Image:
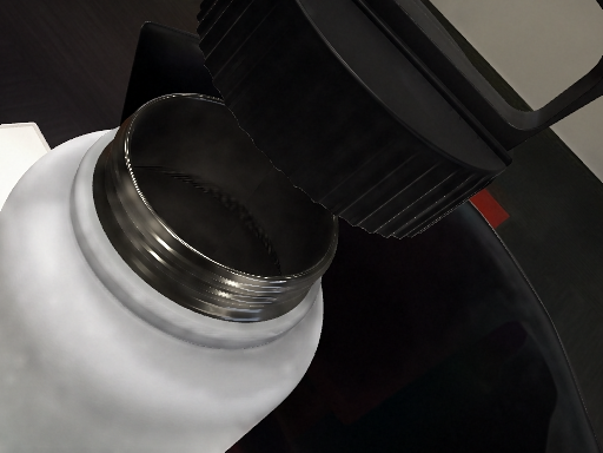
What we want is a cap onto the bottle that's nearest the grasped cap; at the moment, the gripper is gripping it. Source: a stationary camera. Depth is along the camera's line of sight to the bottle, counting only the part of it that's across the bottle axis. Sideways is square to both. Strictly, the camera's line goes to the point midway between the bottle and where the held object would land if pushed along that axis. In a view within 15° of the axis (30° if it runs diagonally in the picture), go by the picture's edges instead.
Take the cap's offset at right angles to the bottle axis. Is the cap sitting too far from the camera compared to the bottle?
Yes
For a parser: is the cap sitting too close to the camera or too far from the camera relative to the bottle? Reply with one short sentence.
It is too far from the camera.
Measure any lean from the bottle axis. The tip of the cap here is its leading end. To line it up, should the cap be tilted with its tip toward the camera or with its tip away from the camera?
Tilt it 5° with its tip away from the camera.
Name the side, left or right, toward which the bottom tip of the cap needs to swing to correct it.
right
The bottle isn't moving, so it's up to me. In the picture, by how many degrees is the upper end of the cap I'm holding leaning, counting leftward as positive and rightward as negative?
-7°
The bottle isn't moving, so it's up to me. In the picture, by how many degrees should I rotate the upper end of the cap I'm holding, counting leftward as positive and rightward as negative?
7°
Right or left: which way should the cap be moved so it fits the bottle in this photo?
left
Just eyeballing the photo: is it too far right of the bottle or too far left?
It's too far right.
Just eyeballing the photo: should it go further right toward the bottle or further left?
It should go further left.
